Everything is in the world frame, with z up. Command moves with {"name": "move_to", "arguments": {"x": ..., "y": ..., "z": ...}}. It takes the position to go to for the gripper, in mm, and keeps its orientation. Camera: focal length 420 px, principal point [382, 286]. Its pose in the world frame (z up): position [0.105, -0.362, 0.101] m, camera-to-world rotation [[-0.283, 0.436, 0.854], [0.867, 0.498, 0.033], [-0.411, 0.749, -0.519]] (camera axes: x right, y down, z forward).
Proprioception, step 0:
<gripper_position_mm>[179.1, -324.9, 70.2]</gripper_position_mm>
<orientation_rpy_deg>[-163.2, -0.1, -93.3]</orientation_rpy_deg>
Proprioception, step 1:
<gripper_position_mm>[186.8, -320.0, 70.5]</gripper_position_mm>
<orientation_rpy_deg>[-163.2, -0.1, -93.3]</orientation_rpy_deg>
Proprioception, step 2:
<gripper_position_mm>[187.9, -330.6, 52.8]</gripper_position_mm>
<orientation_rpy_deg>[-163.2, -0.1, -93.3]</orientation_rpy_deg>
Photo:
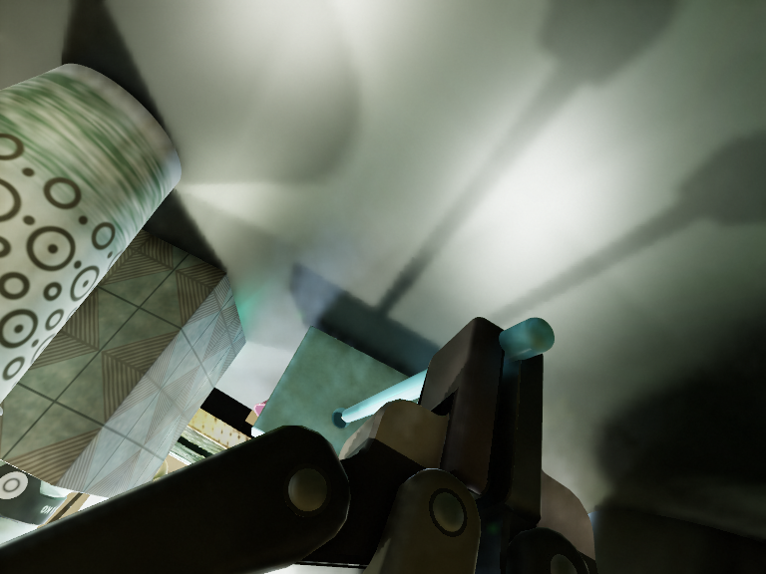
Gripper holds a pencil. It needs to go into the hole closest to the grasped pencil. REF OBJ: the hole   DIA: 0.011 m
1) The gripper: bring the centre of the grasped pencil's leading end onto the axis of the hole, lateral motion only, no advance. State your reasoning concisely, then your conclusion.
Now at [187.9, -330.6, 52.8]
Move by [0.0, -0.5, 0.0]
x: 187.9 + 0.0 = 187.9
y: -330.6 - 0.5 = -331.1
z: 52.8 + 0.0 = 52.8
Answer: {"name": "move_to", "arguments": {"x": 187.9, "y": -331.1, "z": 52.8}}
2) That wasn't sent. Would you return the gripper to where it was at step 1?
{"name": "move_to", "arguments": {"x": 186.8, "y": -320.0, "z": 70.5}}
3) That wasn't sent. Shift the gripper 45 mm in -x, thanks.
{"name": "move_to", "arguments": {"x": 142.9, "y": -330.6, "z": 52.8}}
